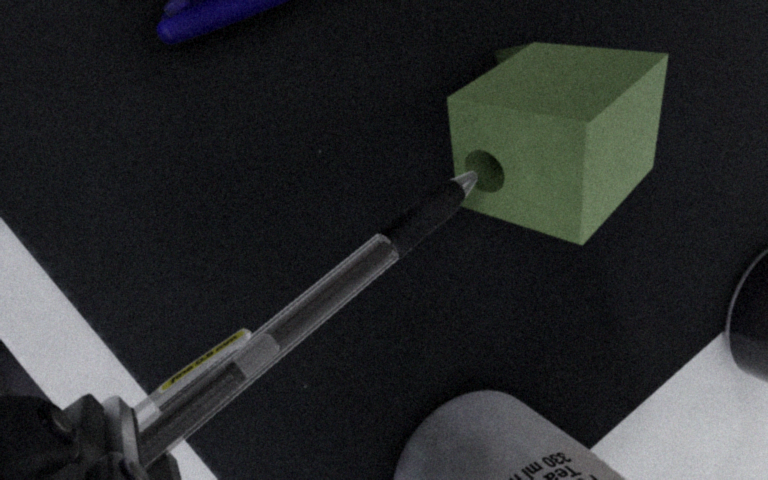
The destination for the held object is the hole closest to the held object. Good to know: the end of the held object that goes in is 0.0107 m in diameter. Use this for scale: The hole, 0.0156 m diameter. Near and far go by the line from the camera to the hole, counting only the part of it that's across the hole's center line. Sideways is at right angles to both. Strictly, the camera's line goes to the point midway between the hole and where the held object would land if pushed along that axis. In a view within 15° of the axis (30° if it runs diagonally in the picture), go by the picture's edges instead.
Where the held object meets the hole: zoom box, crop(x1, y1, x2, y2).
crop(400, 110, 530, 240)
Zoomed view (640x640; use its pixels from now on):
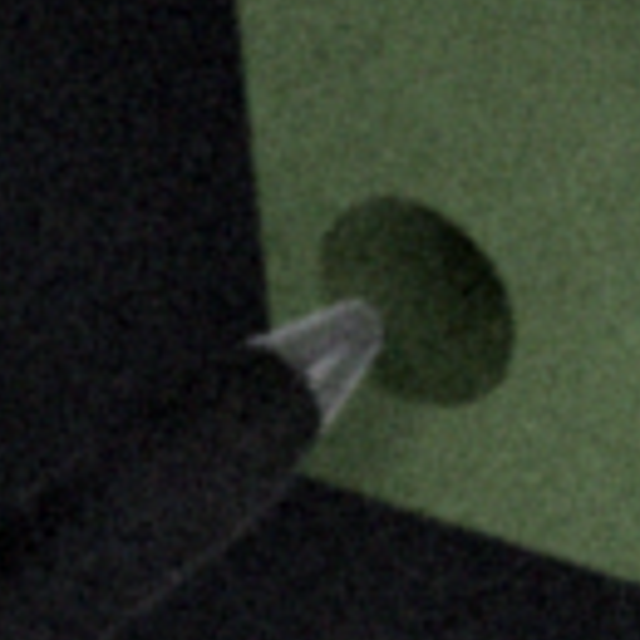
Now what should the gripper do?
Swing the held object's rear end 9° nearer to the camera, pivoting on its leading end. Then push it straight in.
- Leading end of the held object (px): [365, 321]
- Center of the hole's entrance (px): [414, 303]
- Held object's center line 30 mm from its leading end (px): [51, 578]
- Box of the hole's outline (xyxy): [318, 197, 514, 406]
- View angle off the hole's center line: 46°
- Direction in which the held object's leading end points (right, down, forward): [0.72, -0.58, 0.39]
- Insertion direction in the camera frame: [0.67, -0.52, 0.53]
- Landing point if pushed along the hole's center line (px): [396, 296]
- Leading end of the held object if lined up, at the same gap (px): [383, 328]
